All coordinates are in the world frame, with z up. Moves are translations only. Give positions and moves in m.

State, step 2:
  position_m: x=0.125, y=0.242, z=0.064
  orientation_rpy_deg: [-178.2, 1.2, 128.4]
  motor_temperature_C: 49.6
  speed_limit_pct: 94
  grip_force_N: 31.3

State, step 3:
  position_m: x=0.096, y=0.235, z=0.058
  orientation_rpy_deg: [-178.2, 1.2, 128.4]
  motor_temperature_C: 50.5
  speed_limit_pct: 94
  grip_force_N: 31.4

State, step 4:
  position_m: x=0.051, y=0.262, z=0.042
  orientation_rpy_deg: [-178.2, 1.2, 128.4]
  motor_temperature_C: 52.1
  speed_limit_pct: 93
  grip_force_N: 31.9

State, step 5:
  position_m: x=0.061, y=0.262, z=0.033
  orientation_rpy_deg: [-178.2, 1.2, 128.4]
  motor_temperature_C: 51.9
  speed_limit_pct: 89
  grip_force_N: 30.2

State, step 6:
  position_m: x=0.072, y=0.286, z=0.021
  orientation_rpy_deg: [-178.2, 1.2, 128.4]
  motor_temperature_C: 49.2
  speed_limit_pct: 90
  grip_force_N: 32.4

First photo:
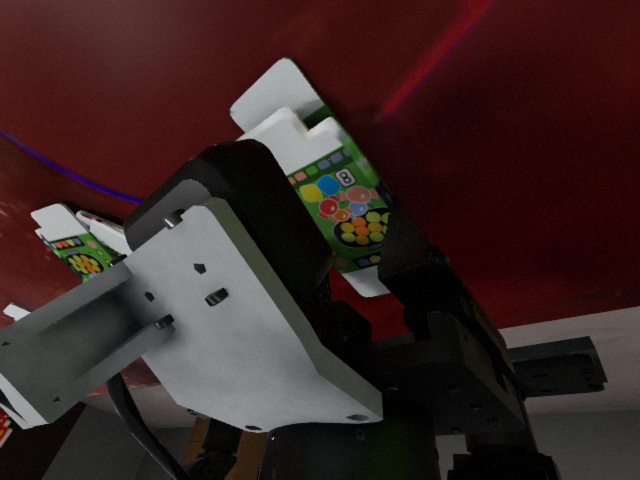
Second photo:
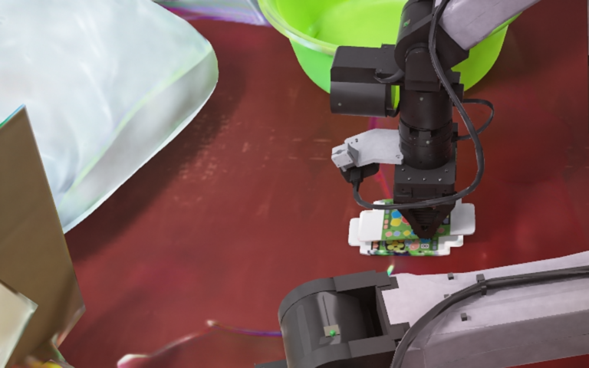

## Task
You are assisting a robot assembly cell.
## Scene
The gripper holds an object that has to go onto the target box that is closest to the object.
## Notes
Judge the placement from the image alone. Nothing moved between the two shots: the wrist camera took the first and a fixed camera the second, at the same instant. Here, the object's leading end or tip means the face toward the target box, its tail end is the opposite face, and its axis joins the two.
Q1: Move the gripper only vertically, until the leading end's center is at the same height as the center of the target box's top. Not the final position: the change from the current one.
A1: x=0.000, y=0.000, z=-0.021

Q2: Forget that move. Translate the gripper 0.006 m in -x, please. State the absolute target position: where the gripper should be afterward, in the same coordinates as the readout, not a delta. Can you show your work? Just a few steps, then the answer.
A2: Now at x=0.072, y=0.286, z=0.021
Move by x=-0.006, y=0.000, z=0.000
x: 0.072 - 0.006 = 0.066
y: 0.286 + 0.000 = 0.286
z: 0.021 + 0.000 = 0.021
So: x=0.066, y=0.286, z=0.021
